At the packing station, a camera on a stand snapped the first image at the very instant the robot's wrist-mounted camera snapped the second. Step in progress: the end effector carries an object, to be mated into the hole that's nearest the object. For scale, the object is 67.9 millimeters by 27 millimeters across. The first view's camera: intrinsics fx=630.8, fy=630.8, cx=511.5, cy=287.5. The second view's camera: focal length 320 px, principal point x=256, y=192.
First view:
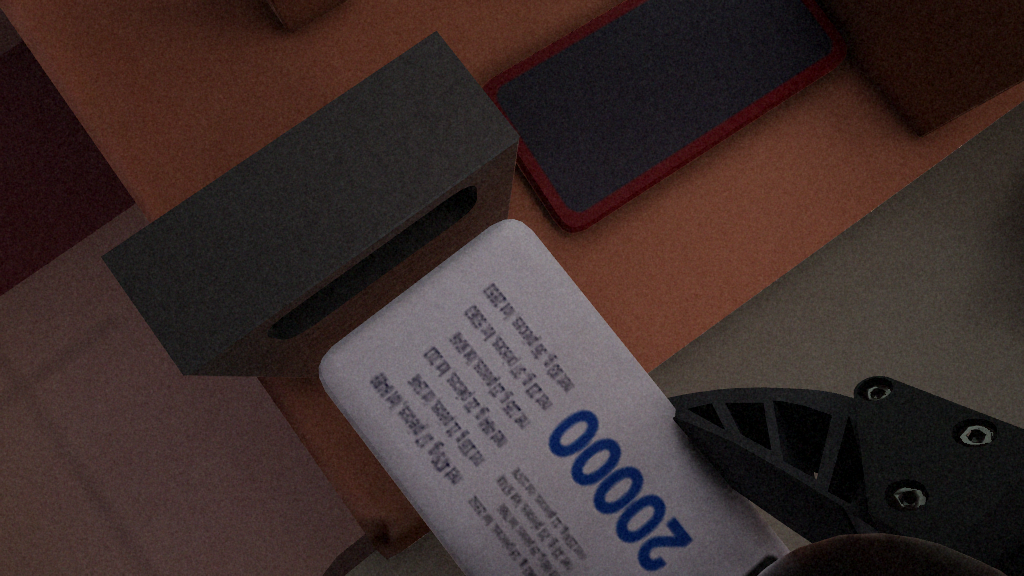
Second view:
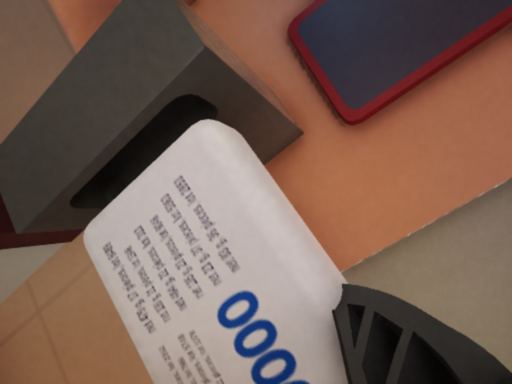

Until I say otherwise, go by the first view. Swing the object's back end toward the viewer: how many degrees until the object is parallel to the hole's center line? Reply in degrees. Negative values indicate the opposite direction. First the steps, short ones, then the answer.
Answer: If it were straight, the object would be seen about 80° from end-on
It's seen about 81° from end-on
Its back end leans 81 - 80 = 1° away from the viewer, so its leading end points toward the viewer
=> 1
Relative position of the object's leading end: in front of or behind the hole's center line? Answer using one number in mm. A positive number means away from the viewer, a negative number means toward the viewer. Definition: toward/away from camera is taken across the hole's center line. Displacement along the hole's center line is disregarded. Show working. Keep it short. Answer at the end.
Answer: The first view: leading end at x=414, y=287, hole at x=378, y=264
The second view: leading end at x=154, y=176, hole at x=144, y=158
Let g be the gap along the axis, d the offset away from the first view's camera, and s the offset to the right in the first view
s ≈ 4.2 mm
In the first view it looks 10.6 mm out along the axis: 0.97 g + 0.24 d = 10.6
In the second view it looks 0.1 mm across the axis (right is positive): 0.52 d + 0.85 s = 0.1
Solving: g = 12.6 mm, d = -6.7 mm
=> -6.7
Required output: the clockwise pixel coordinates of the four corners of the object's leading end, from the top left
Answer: x=313, y=357, x=504, y=211, x=501, y=228, x=330, y=358
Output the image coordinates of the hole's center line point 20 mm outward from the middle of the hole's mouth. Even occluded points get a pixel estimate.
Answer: x=420, y=320
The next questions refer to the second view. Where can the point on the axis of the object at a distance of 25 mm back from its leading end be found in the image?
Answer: x=189, y=233
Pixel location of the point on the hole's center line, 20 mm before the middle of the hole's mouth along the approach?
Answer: x=167, y=200
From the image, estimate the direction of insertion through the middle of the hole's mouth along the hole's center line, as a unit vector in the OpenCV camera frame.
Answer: [-0.53, -0.81, 0.26]
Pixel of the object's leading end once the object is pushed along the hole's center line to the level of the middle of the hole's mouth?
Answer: x=139, y=149
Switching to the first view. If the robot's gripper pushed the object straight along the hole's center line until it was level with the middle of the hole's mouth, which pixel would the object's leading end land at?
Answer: x=387, y=250
